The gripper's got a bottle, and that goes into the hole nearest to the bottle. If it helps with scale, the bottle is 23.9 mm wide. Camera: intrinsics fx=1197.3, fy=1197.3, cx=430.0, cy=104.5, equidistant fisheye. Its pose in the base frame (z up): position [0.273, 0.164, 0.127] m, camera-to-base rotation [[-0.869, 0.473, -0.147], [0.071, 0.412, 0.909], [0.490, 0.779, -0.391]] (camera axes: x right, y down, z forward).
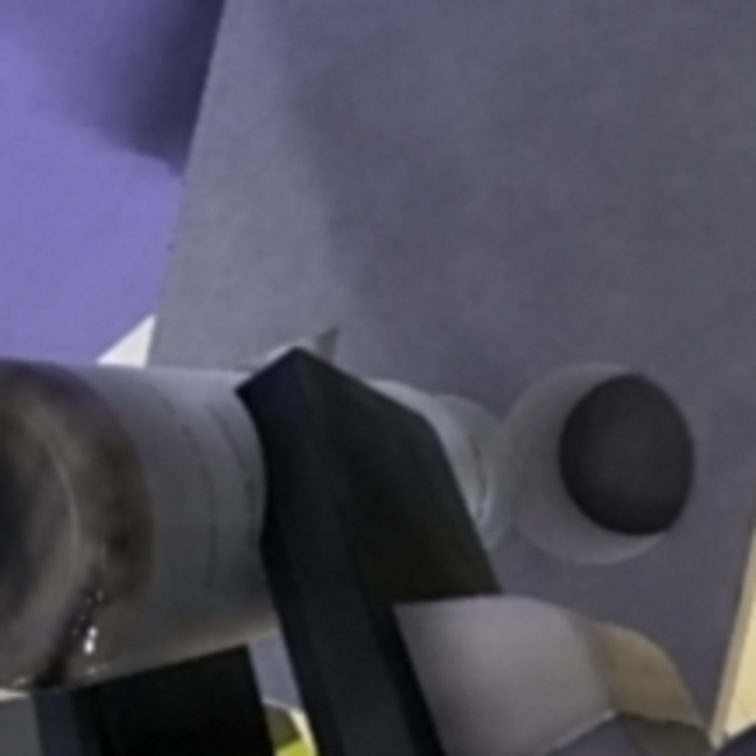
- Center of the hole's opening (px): x=592, y=463
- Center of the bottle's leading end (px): x=444, y=479
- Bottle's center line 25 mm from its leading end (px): x=348, y=492
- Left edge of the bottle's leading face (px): x=368, y=477
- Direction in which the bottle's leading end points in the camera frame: [0.41, 0.23, 0.88]
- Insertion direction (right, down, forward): [0.33, 0.25, 0.91]
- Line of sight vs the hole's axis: 12°
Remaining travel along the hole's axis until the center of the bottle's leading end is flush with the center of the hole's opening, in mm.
Can't tell exactly from nearly end-on: about 9 to 26 mm. A side view would help.
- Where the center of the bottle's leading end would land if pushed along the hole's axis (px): x=481, y=474
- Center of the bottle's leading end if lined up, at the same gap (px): x=567, y=468
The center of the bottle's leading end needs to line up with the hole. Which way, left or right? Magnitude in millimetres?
15 mm right
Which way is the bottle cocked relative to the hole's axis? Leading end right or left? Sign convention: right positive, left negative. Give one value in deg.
5
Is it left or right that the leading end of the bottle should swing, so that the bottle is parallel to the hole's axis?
Left
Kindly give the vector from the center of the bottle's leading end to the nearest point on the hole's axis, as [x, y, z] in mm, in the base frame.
[-13.2, -4.2, 6.8]
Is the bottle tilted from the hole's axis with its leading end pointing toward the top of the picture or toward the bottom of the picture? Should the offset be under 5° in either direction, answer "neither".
neither
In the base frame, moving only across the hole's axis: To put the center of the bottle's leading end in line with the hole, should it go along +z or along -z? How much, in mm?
7 mm +z
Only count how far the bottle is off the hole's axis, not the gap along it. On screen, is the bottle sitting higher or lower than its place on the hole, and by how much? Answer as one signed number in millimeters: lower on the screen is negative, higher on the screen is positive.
-1 mm
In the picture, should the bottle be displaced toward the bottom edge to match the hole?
No
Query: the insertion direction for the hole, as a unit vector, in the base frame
[-0.30, 0.95, 0.00]
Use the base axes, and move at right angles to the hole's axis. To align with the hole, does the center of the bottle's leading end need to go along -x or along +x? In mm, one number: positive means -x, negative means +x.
13
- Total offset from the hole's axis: 15 mm
